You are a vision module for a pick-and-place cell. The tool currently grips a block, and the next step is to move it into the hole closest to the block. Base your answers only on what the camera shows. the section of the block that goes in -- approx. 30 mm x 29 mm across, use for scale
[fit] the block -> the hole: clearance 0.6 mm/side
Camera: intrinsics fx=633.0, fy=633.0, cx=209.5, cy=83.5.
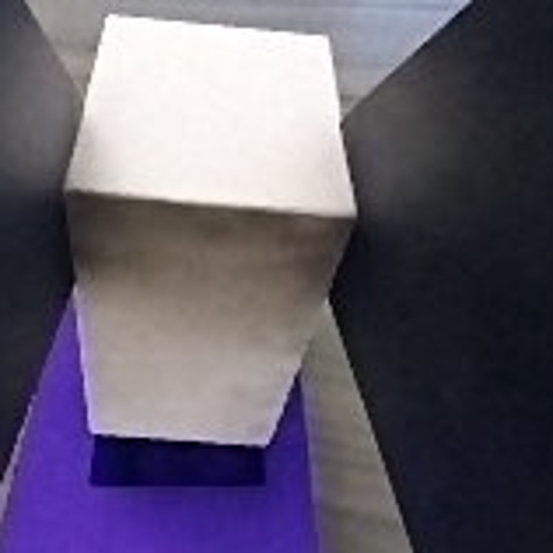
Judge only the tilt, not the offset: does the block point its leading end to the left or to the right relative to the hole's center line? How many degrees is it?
8 deg left
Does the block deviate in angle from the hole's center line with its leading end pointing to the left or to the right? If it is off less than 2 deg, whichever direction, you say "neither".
left
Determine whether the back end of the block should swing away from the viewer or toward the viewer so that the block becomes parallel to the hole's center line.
away
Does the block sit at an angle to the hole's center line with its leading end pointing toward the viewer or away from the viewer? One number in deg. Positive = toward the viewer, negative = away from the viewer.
-9
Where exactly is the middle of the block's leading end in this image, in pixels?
(185, 355)
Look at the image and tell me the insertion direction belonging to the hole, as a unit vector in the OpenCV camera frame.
[0.07, 0.82, 0.57]
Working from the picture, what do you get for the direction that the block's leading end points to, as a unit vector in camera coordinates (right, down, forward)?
[-0.10, 0.74, 0.66]
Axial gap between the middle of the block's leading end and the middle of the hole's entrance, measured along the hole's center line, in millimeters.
15 mm
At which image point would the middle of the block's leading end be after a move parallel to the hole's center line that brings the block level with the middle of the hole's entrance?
(193, 400)
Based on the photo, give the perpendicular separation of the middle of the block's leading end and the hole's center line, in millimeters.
2
